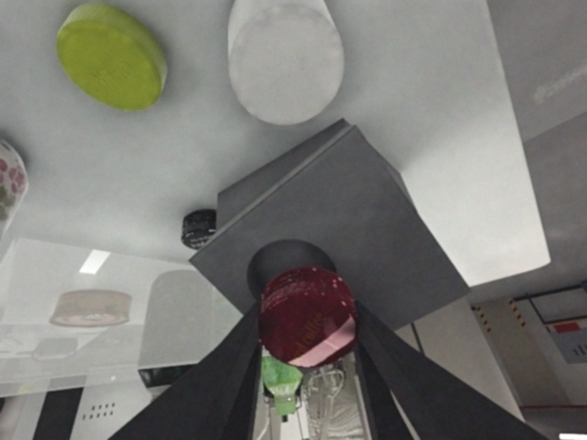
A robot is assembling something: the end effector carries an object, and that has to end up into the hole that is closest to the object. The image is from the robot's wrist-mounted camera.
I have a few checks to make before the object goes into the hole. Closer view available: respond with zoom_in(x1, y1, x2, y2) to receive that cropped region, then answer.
zoom_in(150, 150, 400, 400)
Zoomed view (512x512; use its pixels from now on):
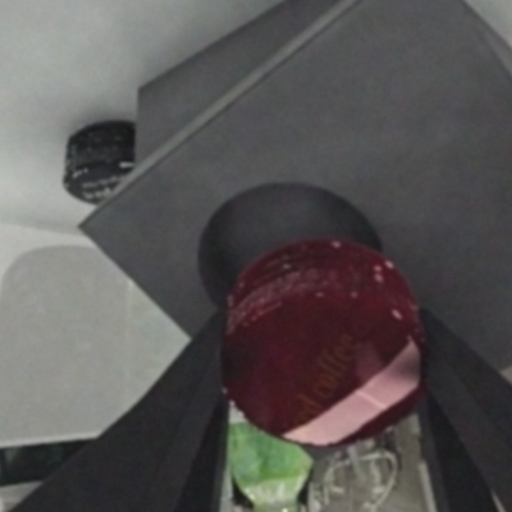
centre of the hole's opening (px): (290, 268)
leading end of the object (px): (320, 311)
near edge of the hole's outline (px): (299, 182)
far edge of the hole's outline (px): (281, 343)
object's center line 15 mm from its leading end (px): (324, 369)
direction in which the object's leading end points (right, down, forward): [0.01, -0.39, 0.92]
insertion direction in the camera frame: [0.10, -0.34, 0.94]
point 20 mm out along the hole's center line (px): (279, 327)
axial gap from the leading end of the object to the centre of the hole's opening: 12 mm
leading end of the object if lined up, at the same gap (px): (284, 299)
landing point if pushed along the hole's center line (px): (323, 278)
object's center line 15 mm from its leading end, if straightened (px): (316, 365)
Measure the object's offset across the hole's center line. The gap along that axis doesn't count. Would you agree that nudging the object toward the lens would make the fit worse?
No
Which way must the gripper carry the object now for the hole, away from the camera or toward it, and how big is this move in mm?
Toward the camera, 2 mm.
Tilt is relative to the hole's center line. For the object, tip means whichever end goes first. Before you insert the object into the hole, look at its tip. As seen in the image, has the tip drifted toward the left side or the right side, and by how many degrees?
The left side, 5 degrees
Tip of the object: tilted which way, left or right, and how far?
5° to the left
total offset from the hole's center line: 8 mm
